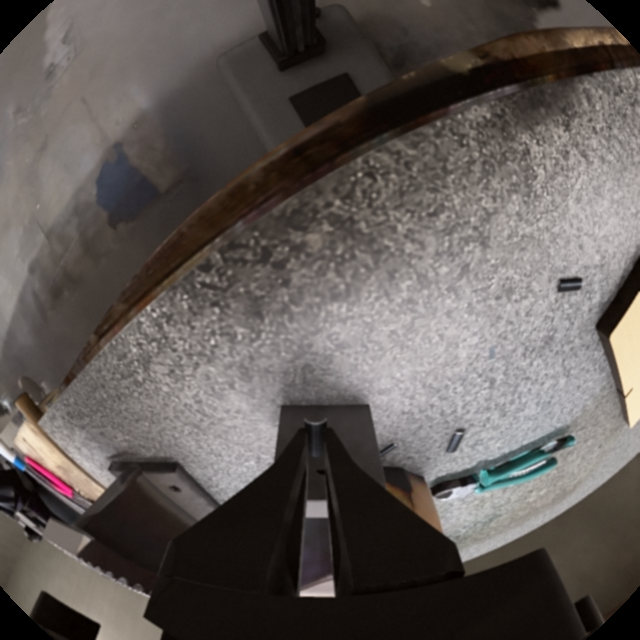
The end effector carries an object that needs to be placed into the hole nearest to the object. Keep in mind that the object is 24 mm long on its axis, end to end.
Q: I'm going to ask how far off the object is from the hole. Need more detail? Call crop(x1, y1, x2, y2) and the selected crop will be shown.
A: crop(250, 380, 380, 510)
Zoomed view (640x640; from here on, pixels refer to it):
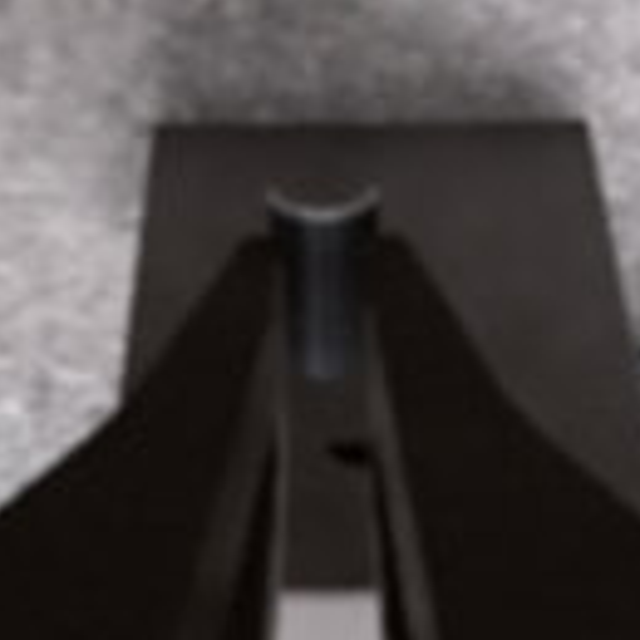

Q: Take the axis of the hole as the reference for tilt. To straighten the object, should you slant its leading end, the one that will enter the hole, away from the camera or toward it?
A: toward

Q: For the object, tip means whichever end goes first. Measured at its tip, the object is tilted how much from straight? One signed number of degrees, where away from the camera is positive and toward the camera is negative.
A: +4.3°

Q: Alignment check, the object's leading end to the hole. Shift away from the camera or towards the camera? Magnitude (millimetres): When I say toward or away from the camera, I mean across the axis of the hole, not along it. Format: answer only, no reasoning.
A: 2 mm away

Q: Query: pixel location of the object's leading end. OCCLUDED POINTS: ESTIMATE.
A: [328, 367]

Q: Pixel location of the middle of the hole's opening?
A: [368, 455]

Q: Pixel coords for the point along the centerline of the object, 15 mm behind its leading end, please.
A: [325, 269]

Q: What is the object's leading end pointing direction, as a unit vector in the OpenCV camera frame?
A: [0.01, 0.86, 0.51]

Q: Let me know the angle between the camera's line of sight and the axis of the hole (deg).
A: 32.9

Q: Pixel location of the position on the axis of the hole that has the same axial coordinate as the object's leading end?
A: [372, 346]

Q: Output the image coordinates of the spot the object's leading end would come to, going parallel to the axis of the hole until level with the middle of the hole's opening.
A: [328, 474]

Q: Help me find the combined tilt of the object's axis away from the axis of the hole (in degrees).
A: 4.4
